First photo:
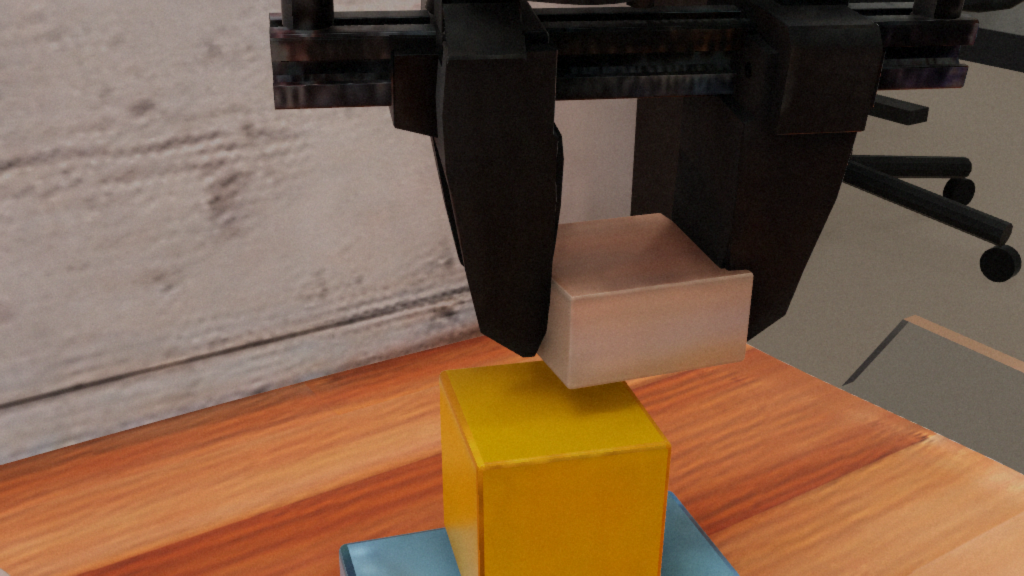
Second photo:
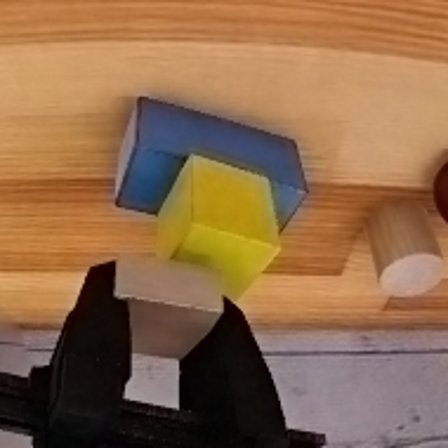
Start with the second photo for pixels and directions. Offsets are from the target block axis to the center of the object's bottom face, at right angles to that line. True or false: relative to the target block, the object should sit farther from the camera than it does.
False
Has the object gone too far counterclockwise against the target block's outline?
Yes
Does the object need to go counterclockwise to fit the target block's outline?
No
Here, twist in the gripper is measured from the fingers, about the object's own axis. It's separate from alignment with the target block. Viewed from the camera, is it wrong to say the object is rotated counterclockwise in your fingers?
No
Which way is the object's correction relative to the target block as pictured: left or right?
Right
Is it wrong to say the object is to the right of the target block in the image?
Yes
